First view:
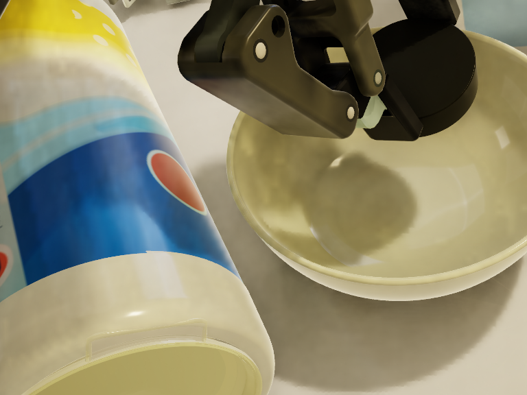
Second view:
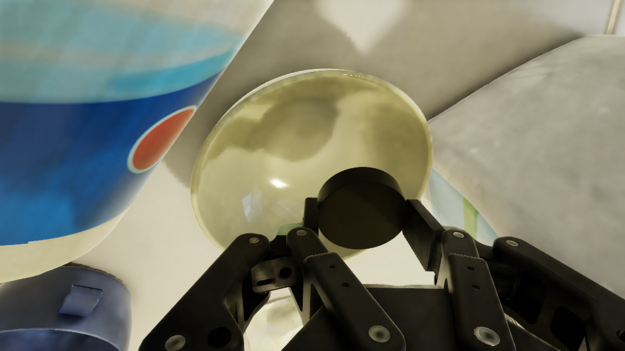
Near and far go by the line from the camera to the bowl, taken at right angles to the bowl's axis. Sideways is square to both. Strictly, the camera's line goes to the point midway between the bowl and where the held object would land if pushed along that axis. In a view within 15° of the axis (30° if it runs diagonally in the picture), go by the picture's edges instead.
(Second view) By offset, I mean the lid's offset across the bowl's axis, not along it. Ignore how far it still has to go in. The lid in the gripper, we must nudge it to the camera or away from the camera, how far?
To the camera, 10 mm.

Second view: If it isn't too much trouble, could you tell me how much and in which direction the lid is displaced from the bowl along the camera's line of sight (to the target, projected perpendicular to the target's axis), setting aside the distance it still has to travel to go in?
10 mm away from the camera

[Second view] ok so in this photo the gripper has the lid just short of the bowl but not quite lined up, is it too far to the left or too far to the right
too far to the right

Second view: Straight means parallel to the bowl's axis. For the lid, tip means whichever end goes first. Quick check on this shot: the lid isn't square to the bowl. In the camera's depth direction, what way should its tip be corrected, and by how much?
Toward the camera, 8°

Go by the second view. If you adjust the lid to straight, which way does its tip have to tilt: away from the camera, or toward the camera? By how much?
Toward the camera, 8 degrees

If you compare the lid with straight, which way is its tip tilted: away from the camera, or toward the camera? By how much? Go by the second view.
Away from the camera, 8 degrees

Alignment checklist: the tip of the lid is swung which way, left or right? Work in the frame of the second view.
right

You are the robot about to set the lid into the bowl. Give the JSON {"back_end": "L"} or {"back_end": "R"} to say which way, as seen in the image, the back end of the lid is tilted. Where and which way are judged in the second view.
{"back_end": "L"}

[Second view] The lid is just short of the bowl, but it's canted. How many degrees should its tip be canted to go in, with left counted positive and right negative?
+12°
